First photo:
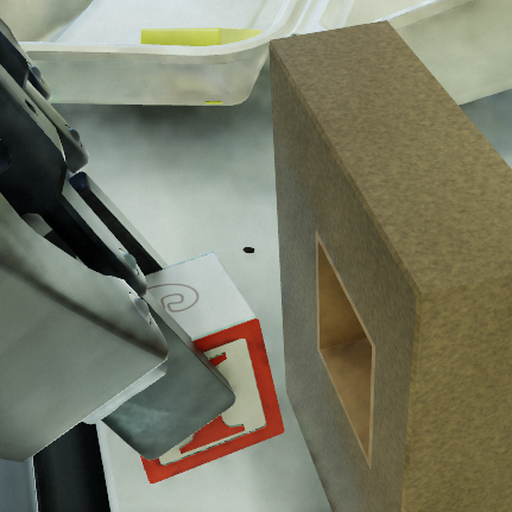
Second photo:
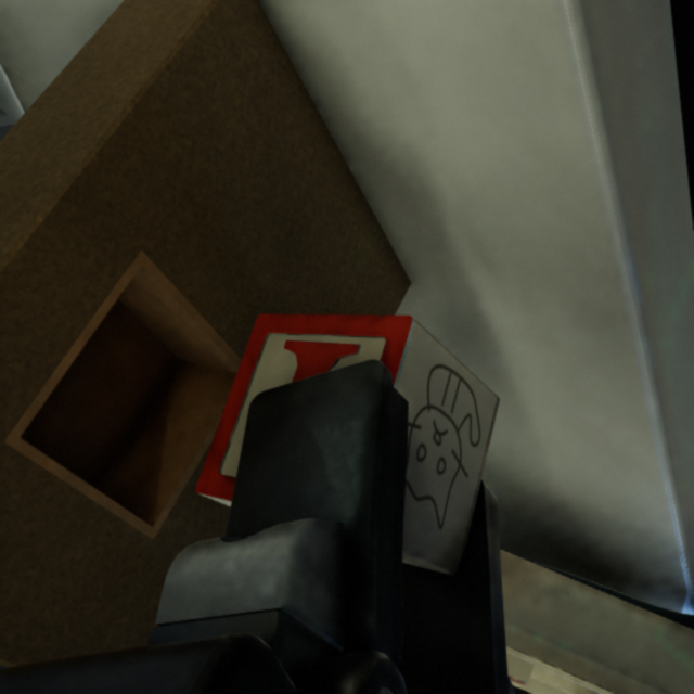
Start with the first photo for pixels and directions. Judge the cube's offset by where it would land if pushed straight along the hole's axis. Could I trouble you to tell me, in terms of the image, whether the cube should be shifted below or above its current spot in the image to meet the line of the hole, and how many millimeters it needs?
Below, 6 mm

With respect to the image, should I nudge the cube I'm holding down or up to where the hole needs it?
down

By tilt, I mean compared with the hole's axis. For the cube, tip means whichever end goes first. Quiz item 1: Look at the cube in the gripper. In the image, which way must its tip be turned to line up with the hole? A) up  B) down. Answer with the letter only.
B

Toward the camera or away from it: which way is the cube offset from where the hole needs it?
Away

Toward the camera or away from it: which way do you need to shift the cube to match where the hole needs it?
Toward
